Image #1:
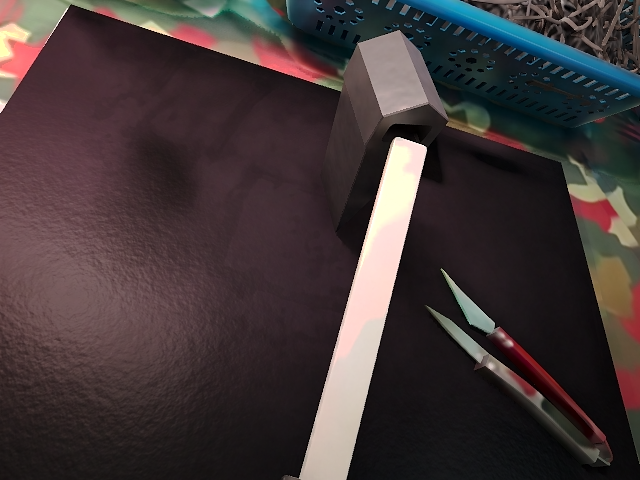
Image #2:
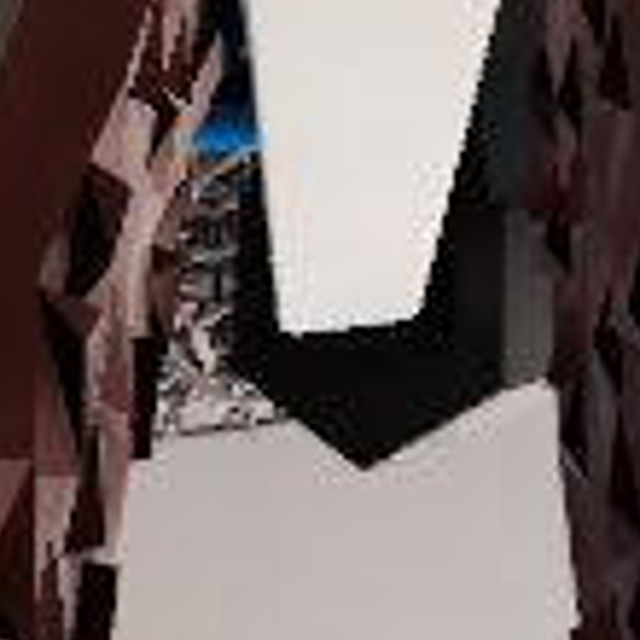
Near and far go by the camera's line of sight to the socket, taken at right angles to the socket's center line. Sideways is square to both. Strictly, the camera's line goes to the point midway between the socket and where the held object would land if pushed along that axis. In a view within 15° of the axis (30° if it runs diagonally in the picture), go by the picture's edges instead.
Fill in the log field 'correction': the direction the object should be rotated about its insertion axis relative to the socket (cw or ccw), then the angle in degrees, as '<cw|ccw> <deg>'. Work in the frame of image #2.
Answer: cw 11
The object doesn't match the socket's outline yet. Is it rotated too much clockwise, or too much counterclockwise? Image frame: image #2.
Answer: It's rotated too much counterclockwise.
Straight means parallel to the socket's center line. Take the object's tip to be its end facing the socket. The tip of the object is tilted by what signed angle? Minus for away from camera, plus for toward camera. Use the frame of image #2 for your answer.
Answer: -28°
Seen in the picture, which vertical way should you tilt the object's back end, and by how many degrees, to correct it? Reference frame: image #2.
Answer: Down, 9°
